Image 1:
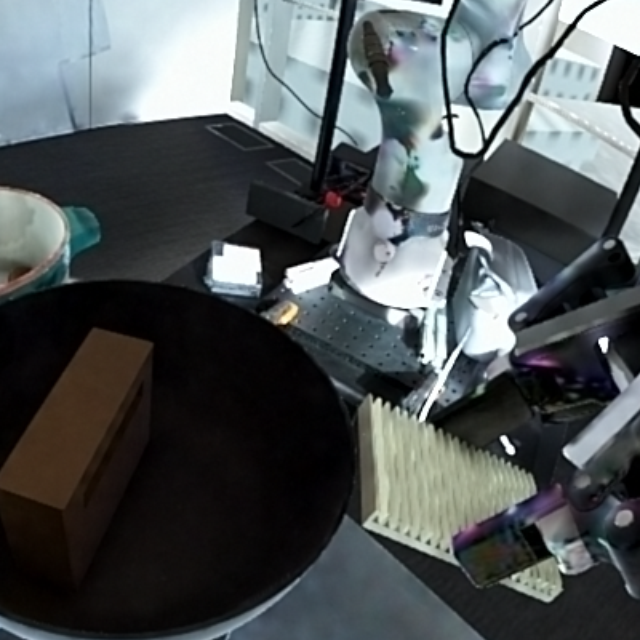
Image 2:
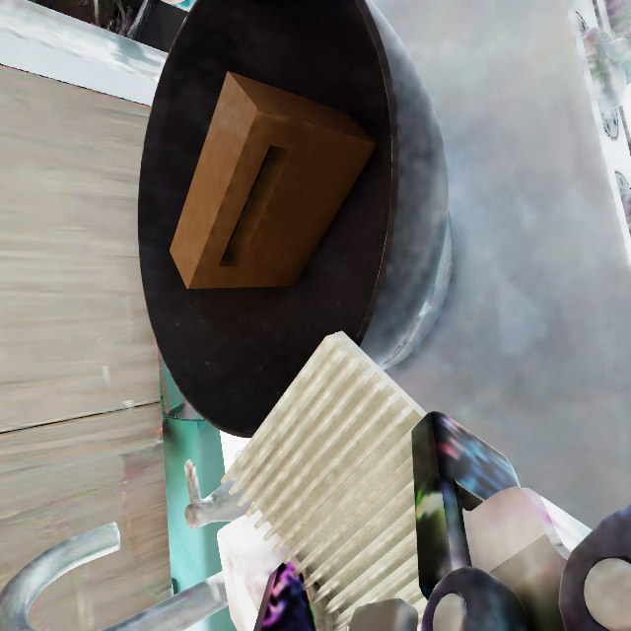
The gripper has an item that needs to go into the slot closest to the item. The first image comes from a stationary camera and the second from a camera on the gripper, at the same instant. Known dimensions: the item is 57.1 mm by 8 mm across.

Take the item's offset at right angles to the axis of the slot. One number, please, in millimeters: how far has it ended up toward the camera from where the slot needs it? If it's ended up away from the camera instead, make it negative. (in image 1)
+26 mm

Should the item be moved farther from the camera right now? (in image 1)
Yes

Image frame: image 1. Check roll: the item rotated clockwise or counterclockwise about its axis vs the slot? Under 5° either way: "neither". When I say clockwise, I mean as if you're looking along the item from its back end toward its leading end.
Clockwise

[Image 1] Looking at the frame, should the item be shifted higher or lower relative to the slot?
Lower

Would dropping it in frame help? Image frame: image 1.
Yes

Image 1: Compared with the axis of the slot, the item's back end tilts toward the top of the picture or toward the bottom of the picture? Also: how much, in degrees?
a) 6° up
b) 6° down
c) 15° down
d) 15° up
b

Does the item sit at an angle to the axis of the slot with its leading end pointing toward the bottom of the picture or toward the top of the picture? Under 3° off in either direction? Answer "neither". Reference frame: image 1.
Up

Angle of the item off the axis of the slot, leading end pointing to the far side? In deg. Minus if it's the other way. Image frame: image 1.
-13

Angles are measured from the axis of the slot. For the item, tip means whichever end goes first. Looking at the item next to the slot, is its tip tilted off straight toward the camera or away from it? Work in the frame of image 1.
Its tip is tilted off toward the camera.
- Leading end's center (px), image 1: [366, 453]
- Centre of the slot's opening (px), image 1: [115, 441]
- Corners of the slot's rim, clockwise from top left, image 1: [143, 379], [142, 397], [84, 510], [83, 494]
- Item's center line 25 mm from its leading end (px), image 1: [429, 481]
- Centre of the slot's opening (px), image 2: [252, 213]
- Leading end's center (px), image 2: [275, 412]
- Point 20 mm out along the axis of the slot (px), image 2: [273, 245]
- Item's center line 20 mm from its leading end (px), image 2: [327, 472]
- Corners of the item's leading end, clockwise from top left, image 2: [325, 335], [342, 330], [238, 469], [219, 481]
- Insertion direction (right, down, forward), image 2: [-0.47, -0.74, 0.47]
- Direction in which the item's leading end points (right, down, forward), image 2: [-0.67, -0.66, 0.34]
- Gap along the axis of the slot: 86 mm
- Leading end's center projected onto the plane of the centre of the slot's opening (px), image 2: [172, 207]
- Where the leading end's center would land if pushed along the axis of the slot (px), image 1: [113, 380]

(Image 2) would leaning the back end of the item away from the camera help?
no

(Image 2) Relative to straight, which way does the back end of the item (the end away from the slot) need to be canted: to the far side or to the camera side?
Camera side

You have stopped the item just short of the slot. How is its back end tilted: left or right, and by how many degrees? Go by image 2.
Right, 13°

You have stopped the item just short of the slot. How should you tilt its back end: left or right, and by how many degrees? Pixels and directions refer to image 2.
Left, 13°
